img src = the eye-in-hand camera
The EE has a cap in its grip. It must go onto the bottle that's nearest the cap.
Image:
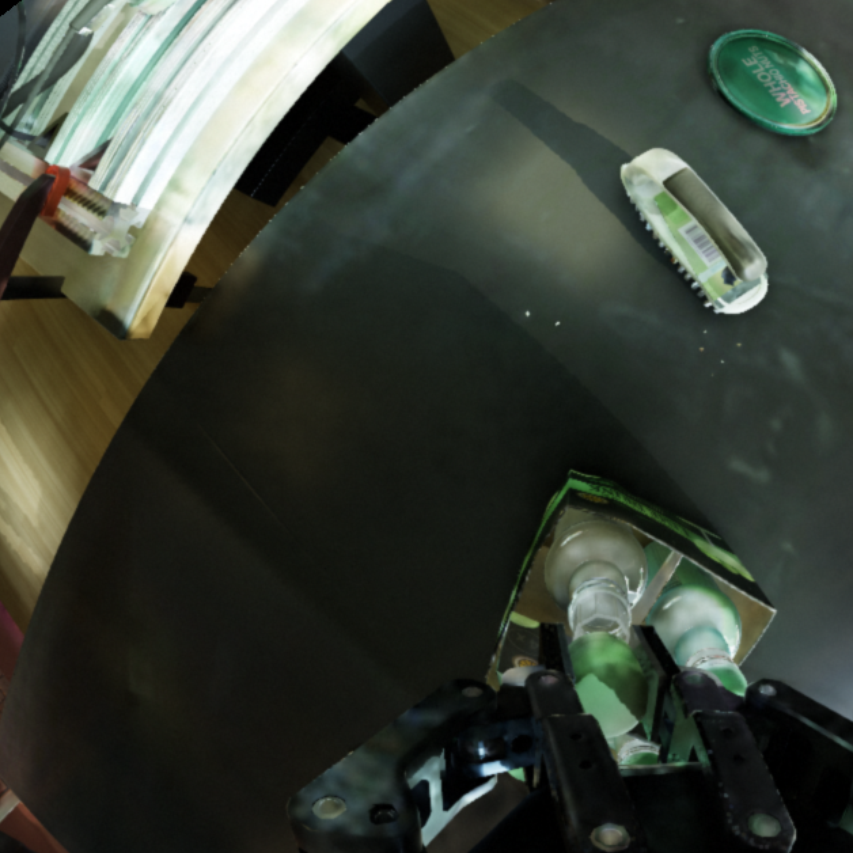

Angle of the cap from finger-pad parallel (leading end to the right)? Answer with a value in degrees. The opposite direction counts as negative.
0
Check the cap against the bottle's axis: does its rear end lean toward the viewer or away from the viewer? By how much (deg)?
toward, 3°
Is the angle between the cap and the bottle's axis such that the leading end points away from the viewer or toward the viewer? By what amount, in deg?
away, 3°
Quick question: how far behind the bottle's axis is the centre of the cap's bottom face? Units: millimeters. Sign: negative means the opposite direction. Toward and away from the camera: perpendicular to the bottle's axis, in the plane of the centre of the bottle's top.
+0.4
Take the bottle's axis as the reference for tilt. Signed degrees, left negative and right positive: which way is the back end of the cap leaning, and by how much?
+7°
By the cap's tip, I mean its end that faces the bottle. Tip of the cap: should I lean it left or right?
Right.
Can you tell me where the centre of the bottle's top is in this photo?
(601, 639)
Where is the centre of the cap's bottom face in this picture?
(597, 667)
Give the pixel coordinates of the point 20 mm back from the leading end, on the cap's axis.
(606, 698)
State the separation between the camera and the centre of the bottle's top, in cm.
18.8 cm
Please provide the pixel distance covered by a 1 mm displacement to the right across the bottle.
2.8
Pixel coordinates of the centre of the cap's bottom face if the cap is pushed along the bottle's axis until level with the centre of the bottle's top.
(596, 641)
